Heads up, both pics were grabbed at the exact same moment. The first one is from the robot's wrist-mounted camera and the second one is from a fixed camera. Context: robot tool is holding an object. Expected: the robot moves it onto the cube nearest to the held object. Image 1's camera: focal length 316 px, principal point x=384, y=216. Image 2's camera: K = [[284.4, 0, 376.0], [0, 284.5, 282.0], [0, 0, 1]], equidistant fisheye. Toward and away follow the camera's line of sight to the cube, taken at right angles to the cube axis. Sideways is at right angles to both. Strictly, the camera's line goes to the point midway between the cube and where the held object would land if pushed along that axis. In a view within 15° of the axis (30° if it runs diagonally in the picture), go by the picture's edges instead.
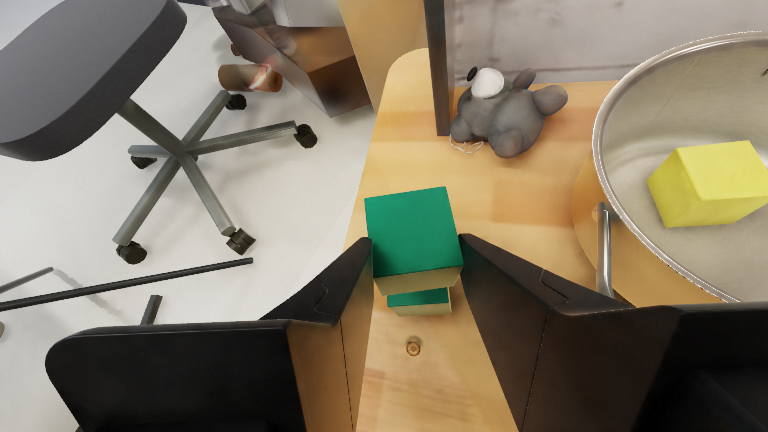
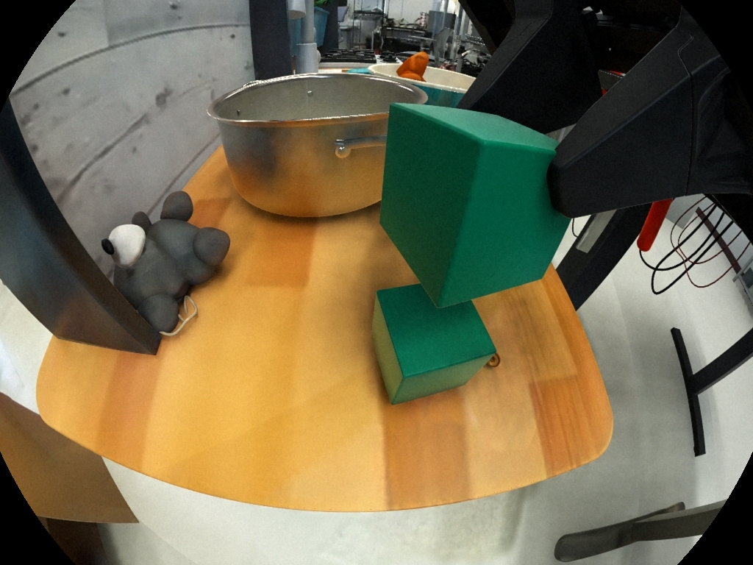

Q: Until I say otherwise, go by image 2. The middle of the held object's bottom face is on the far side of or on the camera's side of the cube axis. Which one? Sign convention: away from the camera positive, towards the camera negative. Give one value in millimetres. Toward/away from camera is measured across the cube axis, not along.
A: +1.9
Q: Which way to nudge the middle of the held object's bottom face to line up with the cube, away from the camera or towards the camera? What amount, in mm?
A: Towards, 1.9 mm
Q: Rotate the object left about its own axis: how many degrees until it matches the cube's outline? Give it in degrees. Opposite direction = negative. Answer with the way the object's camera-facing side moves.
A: +6
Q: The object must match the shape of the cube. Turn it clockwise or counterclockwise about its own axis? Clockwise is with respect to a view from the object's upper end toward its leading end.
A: Clockwise
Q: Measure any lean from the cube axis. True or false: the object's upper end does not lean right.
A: true
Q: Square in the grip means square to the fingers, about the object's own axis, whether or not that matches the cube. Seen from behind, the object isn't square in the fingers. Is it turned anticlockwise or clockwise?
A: anticlockwise
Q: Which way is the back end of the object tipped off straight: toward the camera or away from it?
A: The back end is tipped away from the camera.
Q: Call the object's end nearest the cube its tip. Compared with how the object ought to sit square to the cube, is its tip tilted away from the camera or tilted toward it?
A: Toward it
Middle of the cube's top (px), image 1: x=415, y=274
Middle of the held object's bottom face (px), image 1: x=412, y=256
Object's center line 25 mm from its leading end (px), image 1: x=411, y=233
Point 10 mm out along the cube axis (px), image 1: x=412, y=268
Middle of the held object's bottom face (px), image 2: x=460, y=250
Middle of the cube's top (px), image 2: x=436, y=320
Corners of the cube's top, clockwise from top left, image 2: x=375, y=289, x=460, y=275, x=498, y=351, x=403, y=378
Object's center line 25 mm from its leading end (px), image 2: x=488, y=143
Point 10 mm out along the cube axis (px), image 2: x=445, y=300
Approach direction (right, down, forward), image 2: [-0.07, 0.63, 0.77]
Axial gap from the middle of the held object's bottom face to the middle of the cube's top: 26.3 mm
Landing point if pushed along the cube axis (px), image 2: x=434, y=313
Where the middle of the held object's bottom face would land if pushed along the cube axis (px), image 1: x=420, y=274
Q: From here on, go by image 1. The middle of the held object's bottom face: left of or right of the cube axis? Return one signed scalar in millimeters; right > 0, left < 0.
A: +2.1
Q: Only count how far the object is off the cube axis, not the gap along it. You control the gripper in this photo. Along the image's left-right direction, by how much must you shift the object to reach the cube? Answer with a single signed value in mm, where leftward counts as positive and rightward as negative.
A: +2.1 mm
